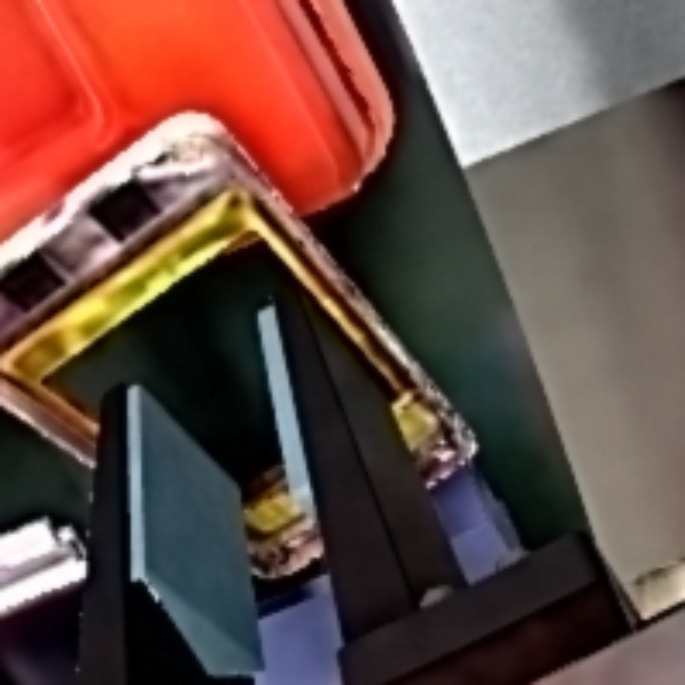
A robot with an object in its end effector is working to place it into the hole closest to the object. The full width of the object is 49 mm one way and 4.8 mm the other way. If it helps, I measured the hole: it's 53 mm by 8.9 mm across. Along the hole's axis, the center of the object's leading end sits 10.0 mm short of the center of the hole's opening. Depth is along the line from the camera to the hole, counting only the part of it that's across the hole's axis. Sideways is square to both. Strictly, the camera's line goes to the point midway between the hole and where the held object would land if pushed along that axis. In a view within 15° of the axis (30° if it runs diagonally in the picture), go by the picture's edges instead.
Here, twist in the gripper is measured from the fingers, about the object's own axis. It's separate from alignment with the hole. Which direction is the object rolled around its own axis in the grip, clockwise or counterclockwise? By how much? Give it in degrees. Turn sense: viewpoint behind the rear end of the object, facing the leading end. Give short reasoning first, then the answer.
Across its leading end, its midline runs from (275, 572) to (472, 447)
Square in the fingers, that would run from (272, 562) to (477, 456)
So it's rolled about 6° counterclockwise
Answer: 6° counterclockwise
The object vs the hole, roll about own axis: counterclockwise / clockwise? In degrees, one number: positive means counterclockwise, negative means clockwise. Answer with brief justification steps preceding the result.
Across its leading end, its midline runs from (275, 572) to (472, 447)
Matched to the hole, that would run from (271, 561) to (477, 457)
So it's rolled about 7° counterclockwise
Answer: 7
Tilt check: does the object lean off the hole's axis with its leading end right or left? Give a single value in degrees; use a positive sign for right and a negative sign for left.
6
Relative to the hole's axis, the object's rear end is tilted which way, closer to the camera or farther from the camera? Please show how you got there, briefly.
If it were straight, the object would be seen about 36° from end-on
It's seen about 34° from end-on
Its rear end leans 36 - 34 = 2° closer to the camera, so its leading end points farther from the camera
Answer: closer
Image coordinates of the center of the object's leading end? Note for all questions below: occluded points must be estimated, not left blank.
(372, 511)
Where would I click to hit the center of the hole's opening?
(293, 568)
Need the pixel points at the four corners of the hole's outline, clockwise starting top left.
(179, 596), (405, 499), (417, 534), (184, 631)
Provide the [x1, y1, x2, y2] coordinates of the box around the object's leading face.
[276, 443, 473, 579]
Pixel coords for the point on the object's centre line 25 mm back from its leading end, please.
(310, 458)
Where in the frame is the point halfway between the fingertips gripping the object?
(249, 403)
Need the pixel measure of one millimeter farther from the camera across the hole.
3.9
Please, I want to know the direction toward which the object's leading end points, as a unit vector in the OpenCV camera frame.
[0.48, 0.52, 0.70]
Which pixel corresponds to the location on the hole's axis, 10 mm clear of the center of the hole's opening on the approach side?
(272, 546)
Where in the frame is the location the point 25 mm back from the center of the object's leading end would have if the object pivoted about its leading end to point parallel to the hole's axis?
(319, 444)
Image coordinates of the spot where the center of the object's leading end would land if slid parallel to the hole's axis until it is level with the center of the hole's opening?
(390, 535)
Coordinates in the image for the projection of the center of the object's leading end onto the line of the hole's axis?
(271, 546)
